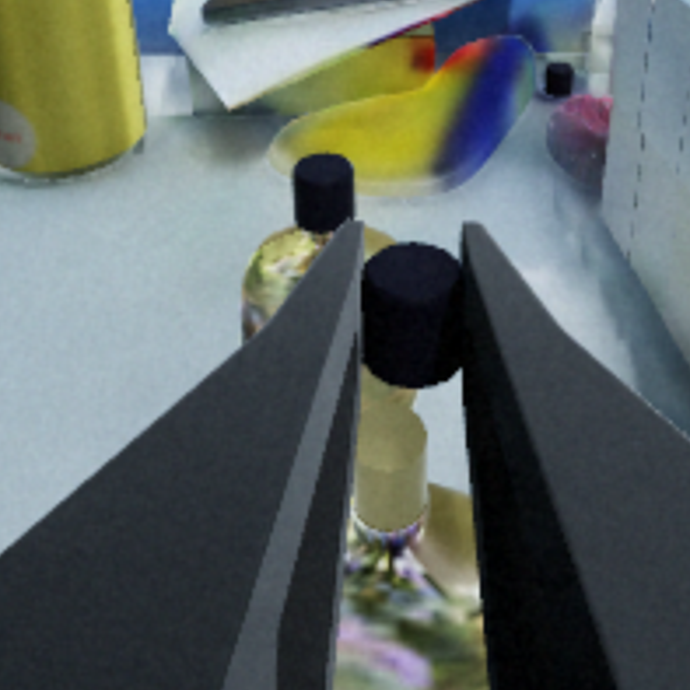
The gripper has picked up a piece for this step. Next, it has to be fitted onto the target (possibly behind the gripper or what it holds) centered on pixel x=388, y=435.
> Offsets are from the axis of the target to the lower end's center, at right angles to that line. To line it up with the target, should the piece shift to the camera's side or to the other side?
the camera's side
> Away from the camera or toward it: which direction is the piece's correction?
Toward the camera.
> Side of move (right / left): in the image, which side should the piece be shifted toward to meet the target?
Left
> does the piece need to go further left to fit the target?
yes
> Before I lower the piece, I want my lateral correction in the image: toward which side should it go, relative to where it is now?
The left.
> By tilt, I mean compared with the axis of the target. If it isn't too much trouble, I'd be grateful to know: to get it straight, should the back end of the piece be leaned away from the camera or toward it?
Toward
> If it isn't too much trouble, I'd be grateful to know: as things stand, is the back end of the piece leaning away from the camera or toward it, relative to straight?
Away
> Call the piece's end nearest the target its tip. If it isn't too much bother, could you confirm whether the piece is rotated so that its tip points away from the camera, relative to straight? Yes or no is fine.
No
